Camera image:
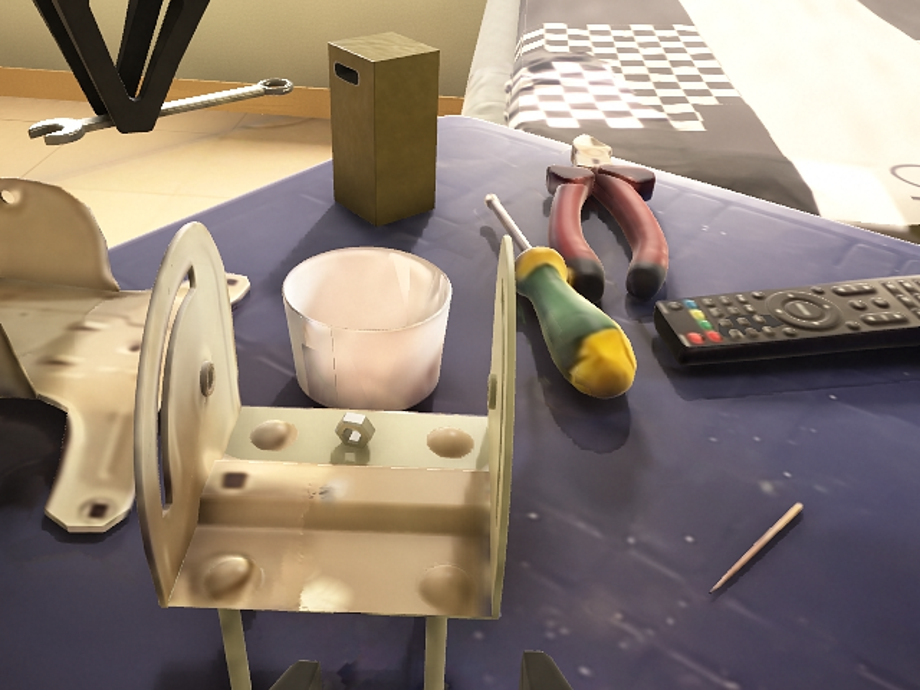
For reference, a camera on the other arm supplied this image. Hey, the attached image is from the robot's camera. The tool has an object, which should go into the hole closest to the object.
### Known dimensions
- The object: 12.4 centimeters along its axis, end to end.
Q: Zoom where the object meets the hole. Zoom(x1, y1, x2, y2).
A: zoom(190, 10, 430, 250)
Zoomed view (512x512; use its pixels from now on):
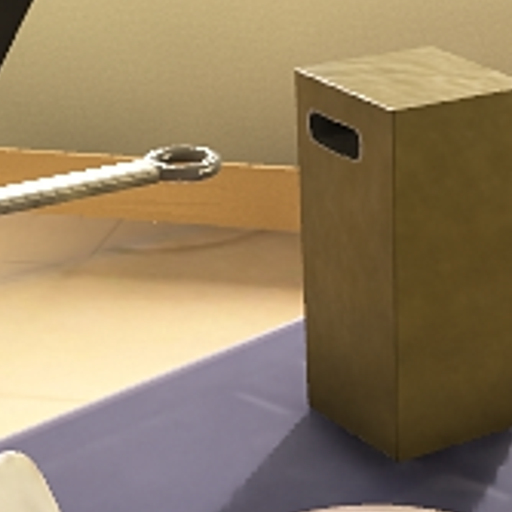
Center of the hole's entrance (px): [334, 136]
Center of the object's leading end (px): [217, 157]
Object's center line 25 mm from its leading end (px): [119, 176]
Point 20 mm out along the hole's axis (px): [263, 149]
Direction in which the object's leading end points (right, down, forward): [0.78, -0.34, 0.52]
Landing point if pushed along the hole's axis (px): [334, 135]
